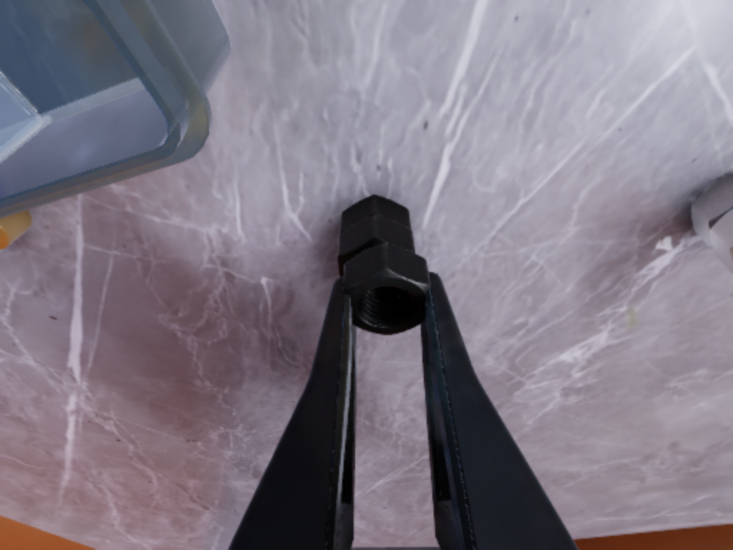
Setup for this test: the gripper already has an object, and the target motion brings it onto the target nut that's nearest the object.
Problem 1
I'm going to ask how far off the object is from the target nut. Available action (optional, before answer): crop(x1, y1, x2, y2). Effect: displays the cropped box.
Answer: crop(250, 190, 450, 390)
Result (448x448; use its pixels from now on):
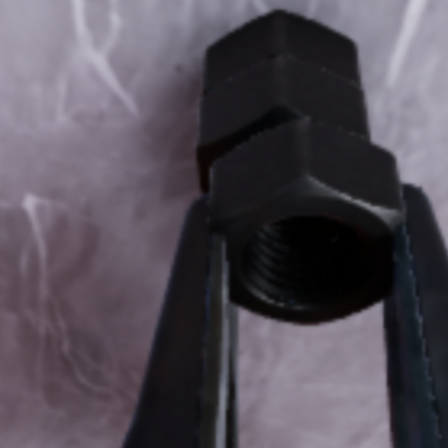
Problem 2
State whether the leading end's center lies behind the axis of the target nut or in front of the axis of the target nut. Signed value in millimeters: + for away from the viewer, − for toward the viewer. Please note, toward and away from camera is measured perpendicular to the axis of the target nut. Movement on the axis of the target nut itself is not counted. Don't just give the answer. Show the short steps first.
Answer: Leading end at (304, 192), target nut at (285, 186)
Gap along the axis ≈ 3.6 mm
Pushed straight on, it lands at (303, 174)
Its miss has a component of 11.5 px toward the viewer
Scale that way ≈ 5.38 px/mm
Offset = 11.5 / 5.38 = 2.1 mm
=> -2.1
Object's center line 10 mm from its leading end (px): (307, 246)
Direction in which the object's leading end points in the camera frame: [0.00, -0.68, 0.74]
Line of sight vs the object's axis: 43°
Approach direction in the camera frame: [0.00, -0.69, 0.73]
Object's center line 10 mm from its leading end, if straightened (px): (307, 247)
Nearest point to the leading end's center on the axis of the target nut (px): (286, 204)
